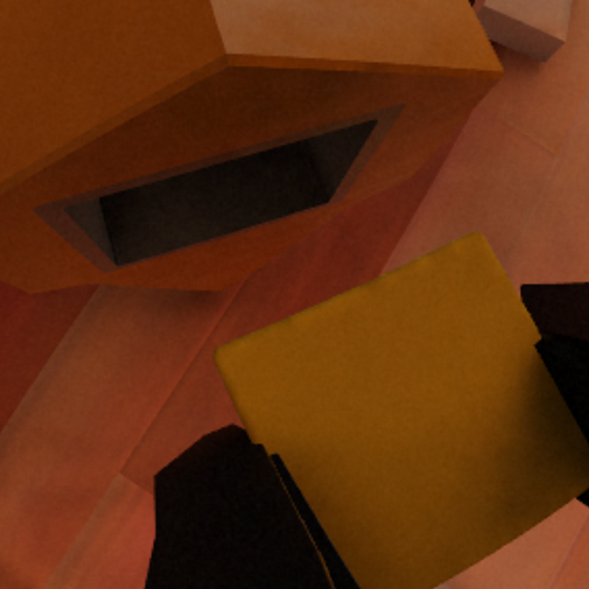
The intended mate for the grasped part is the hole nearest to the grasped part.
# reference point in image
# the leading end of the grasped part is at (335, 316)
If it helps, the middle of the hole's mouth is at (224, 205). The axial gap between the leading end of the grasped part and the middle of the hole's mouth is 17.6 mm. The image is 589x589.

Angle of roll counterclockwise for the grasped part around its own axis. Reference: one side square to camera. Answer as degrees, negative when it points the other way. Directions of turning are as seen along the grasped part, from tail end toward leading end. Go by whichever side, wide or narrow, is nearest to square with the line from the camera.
-11
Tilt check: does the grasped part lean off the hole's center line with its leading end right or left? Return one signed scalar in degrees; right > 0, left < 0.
-5
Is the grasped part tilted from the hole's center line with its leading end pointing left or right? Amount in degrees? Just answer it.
Left, 5°
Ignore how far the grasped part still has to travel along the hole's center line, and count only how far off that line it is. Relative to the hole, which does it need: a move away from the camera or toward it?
away
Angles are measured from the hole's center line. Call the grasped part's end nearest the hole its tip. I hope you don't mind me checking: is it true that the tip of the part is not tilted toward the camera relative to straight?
Yes
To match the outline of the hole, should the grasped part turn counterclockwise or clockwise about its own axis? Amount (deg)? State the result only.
0°
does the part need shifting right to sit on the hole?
no
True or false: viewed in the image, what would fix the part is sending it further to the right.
False
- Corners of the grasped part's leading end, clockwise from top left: (208, 349), (481, 225), (415, 293), (225, 379)
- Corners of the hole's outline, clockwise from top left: (62, 208), (380, 117), (328, 202), (117, 266)
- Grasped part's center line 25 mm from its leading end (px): (436, 504)
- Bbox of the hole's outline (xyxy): [62, 117, 380, 266]
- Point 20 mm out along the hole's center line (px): (278, 358)
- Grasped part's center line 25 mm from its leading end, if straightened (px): (413, 508)
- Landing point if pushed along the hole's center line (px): (285, 179)
